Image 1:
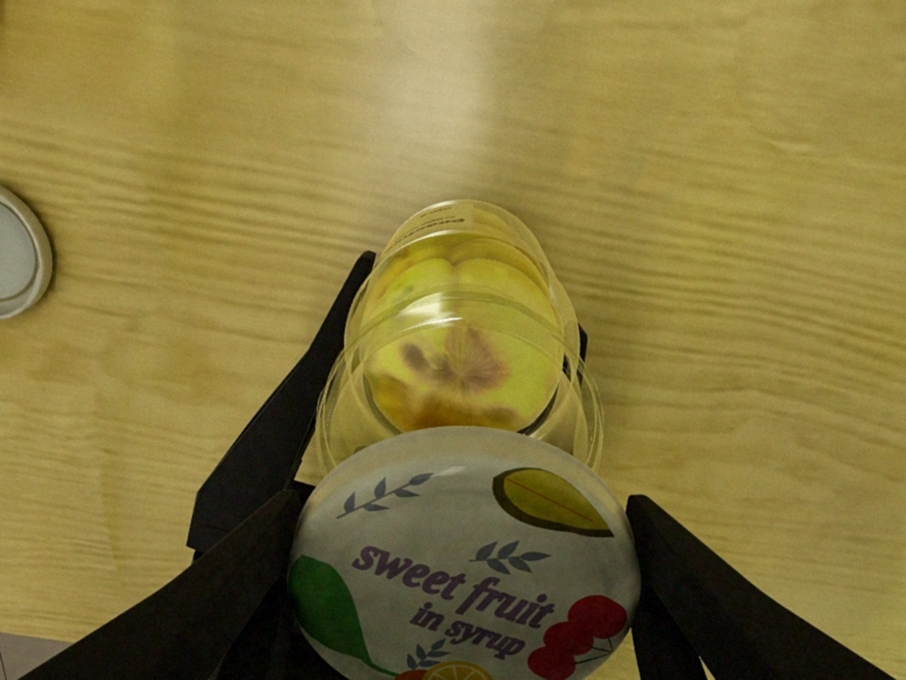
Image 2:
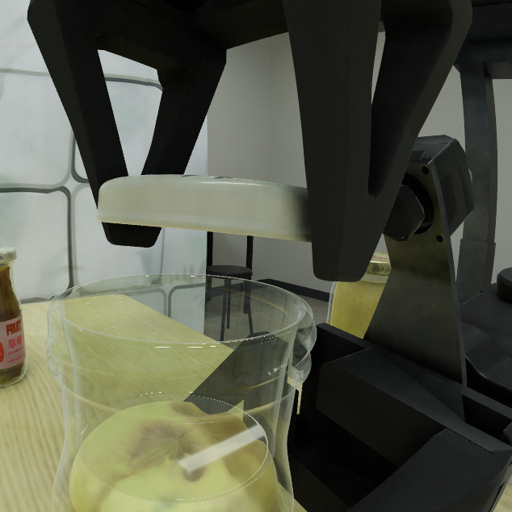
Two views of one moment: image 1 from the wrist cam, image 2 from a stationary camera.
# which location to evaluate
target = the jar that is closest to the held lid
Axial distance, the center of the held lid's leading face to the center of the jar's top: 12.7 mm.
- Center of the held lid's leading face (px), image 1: [462, 564]
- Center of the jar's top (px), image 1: [458, 451]
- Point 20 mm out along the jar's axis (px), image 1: [456, 518]
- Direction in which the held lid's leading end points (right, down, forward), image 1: [0.02, -0.45, 0.89]
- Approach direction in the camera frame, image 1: [0.02, -0.36, 0.93]
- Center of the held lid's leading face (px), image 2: [228, 231]
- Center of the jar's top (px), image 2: [180, 297]
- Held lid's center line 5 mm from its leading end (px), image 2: [229, 209]
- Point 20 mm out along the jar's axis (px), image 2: [181, 198]
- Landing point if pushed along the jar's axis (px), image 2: [226, 286]
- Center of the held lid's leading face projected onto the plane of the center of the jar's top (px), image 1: [463, 519]
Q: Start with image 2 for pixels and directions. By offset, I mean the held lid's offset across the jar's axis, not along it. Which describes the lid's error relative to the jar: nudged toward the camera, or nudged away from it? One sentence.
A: It's nudged away from the camera.
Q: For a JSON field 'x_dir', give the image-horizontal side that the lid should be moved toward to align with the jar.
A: left
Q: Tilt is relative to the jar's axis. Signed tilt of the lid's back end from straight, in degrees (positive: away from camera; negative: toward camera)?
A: +3.8°
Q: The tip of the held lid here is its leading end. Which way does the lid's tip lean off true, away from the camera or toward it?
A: Toward
